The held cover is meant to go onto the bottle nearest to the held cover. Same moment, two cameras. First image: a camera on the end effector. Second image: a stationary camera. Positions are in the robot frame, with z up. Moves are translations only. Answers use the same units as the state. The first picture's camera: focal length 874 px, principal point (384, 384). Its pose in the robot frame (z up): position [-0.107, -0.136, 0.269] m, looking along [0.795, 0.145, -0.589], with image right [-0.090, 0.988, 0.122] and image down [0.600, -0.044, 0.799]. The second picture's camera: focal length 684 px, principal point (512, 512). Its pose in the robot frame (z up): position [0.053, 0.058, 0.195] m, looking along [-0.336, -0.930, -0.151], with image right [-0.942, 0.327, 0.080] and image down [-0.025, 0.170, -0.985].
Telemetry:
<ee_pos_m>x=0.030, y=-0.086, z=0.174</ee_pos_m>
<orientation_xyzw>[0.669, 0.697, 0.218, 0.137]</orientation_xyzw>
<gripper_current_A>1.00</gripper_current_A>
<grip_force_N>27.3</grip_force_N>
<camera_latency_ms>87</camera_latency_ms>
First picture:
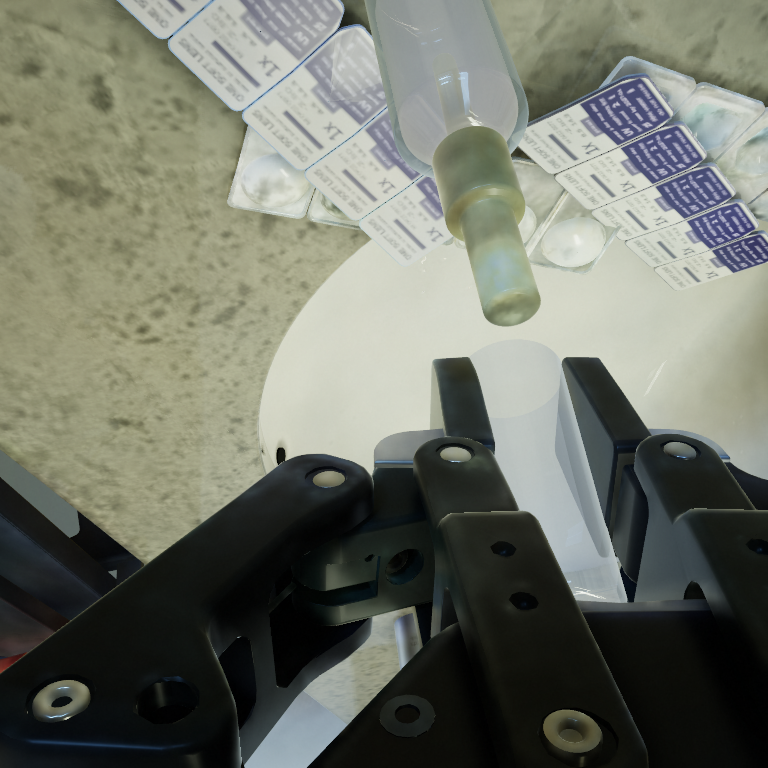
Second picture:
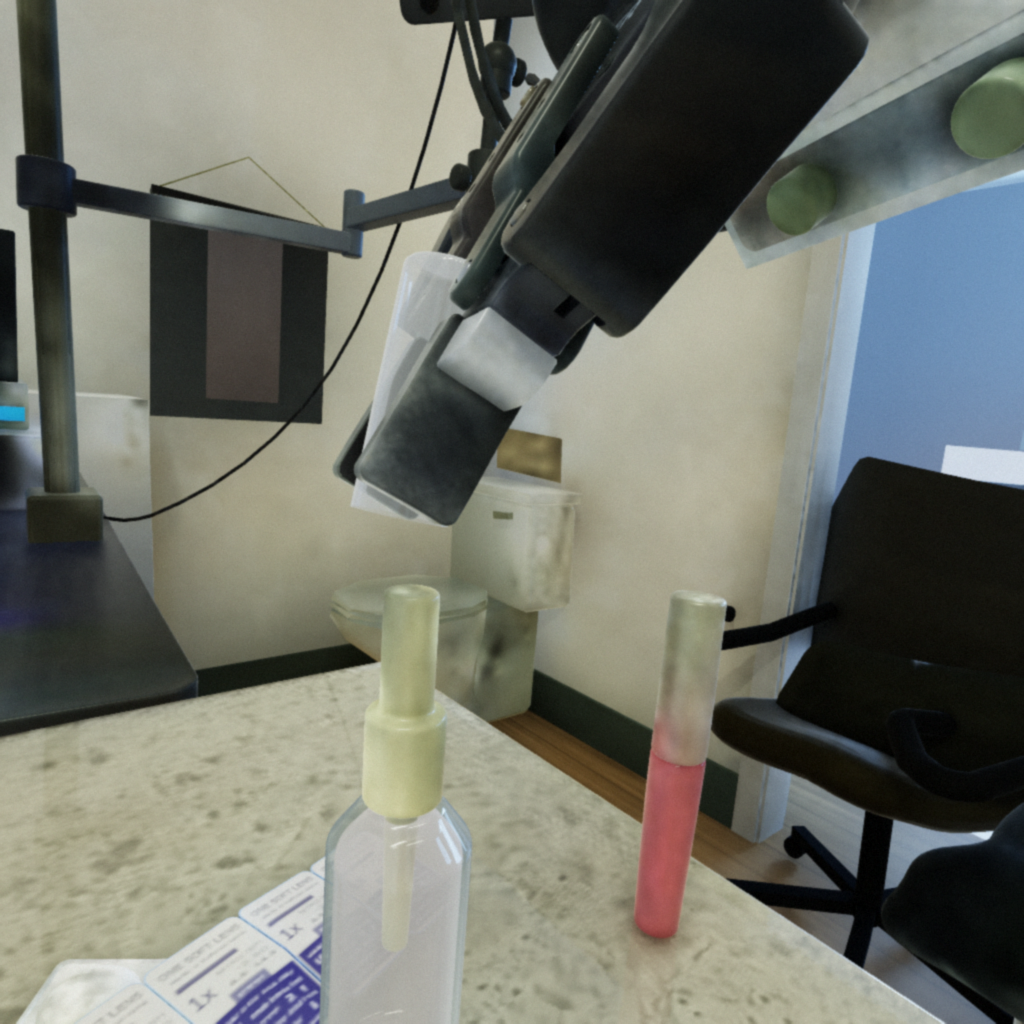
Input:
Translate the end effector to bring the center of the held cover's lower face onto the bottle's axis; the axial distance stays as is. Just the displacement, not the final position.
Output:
x=-0.003, y=0.004, z=0.000
